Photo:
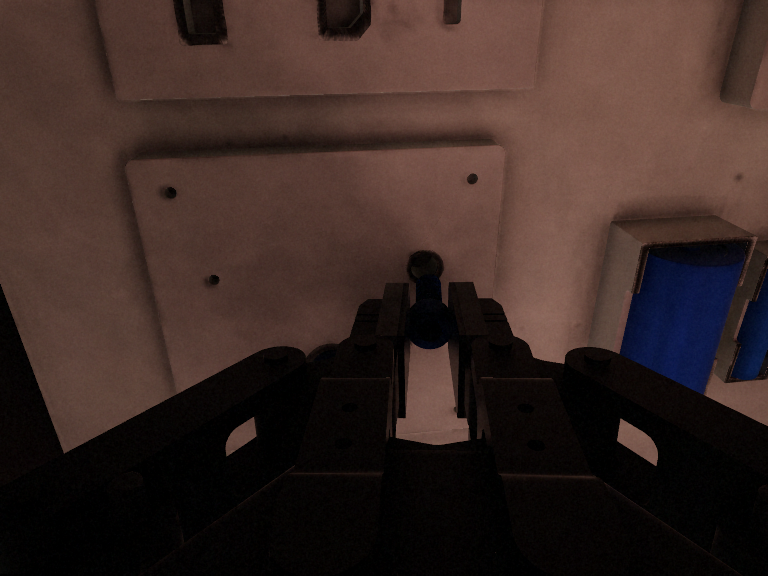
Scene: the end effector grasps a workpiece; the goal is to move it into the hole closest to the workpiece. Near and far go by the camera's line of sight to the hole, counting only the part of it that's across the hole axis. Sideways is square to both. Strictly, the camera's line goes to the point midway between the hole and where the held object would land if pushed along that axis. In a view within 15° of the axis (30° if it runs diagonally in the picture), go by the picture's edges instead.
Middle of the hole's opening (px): (424, 267)
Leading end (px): (428, 284)
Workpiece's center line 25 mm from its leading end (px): (429, 325)
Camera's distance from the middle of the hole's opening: 17.9 cm
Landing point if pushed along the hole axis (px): (425, 278)

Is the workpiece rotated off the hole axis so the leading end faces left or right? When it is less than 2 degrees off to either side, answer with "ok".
Right

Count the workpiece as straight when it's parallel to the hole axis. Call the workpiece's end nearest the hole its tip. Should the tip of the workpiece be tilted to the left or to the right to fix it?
The tip should be tilted to the left.

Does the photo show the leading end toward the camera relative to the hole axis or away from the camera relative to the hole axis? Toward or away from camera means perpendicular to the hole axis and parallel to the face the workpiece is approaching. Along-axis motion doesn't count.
Away

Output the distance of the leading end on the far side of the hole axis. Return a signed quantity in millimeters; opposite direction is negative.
4.0
